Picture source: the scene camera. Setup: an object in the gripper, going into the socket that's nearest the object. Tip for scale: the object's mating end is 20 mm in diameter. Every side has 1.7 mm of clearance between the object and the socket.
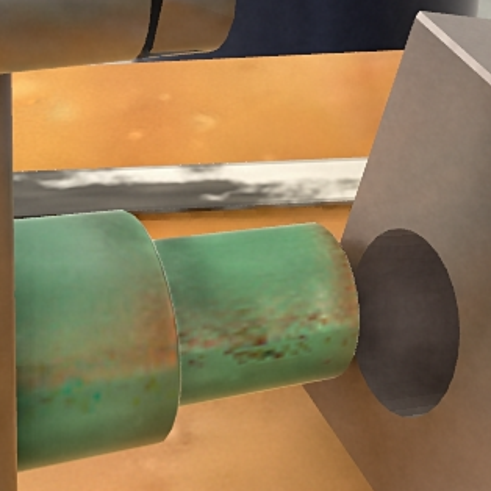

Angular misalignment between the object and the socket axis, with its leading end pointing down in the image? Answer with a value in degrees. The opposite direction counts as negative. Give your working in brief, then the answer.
Leading end at [323, 300]
30 mm back along its center line: [88, 336]
If it were straight, that would be at [92, 315]
The difference has a component of 20.1 px down in the image
At about 8.9 px/mm, that's 20.1 / 8.9 = 2.3 mm
Its rear end leans asin(2.3 / 30) = 4° that way, so its leading end points up in the image
Answer: -4
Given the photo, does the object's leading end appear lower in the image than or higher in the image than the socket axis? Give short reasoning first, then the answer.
Leading end at [323, 300], socket at [401, 323]
Gap along the axis ≈ 5.4 mm
Pushed straight in, it lands at [359, 297]
Its miss has a component of 28.6 px up in the image
Scale that way ≈ 7.87 px/mm
Offset = 28.6 / 7.87 = 3.6 mm
Answer: higher
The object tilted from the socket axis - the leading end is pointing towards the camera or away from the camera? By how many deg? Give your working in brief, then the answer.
Leading end at [323, 300]
30 mm back along its center line: [88, 336]
If it were straight, that would be at [92, 315]
The difference has a component of 7.7 px away from the camera
At about 3.18 px/mm, that's 7.7 / 3.18 = 2.4 mm
Its rear end leans asin(2.4 / 30) = 5° that way, so its leading end points towards the camera
Answer: towards, 5°
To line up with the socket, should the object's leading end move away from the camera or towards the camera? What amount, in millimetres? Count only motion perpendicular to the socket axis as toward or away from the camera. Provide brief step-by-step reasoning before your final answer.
Leading end at [323, 300], socket at [401, 323]
Gap along the axis ≈ 5.4 mm
Pushed straight in, it lands at [359, 297]
Its miss has a component of 39.5 px away from the camera
Scale that way ≈ 4.39 px/mm
Offset = 39.5 / 4.39 = 9.0 mm
Answer: towards, 9.0 mm
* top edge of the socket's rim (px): [393, 228]
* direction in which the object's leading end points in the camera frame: [0.83, -0.15, 0.54]
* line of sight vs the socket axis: 55°
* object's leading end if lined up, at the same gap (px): [364, 326]
